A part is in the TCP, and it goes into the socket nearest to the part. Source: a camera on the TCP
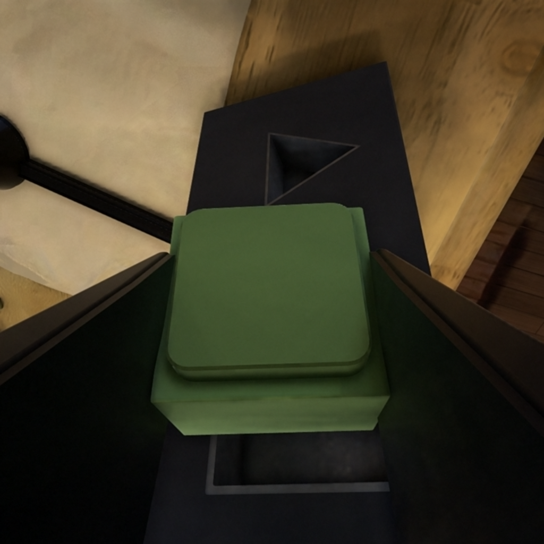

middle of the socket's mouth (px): (298, 391)
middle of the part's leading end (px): (275, 344)
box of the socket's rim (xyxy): [212, 306, 396, 486]
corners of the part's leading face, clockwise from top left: (196, 275), (352, 268), (373, 430), (182, 435)
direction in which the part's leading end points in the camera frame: [0.05, 0.54, 0.84]
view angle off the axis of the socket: 24 degrees
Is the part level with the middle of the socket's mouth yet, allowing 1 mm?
no
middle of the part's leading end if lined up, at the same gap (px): (274, 363)
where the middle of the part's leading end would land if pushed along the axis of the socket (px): (298, 374)
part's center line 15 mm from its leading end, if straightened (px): (246, 305)
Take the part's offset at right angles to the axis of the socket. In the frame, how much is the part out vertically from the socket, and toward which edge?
4 mm, toward the top edge
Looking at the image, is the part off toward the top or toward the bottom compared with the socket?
It's off toward the top of the image.
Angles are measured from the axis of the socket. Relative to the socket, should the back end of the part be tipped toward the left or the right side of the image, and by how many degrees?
Toward the left side, 15 degrees
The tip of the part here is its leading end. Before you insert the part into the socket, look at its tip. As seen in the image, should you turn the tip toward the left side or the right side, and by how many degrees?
The right side, 15 degrees
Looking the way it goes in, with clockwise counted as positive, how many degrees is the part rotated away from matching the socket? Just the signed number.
-2
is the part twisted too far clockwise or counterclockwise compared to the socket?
counterclockwise
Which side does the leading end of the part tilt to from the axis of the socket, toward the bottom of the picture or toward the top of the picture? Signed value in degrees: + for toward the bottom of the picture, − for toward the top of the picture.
-2
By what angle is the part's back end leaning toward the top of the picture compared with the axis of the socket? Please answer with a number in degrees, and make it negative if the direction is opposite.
-2
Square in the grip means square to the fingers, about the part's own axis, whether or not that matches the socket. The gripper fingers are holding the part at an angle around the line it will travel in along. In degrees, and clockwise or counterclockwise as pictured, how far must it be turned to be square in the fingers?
2 degrees, clockwise
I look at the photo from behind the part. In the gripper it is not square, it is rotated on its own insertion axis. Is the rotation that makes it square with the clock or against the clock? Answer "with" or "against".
with
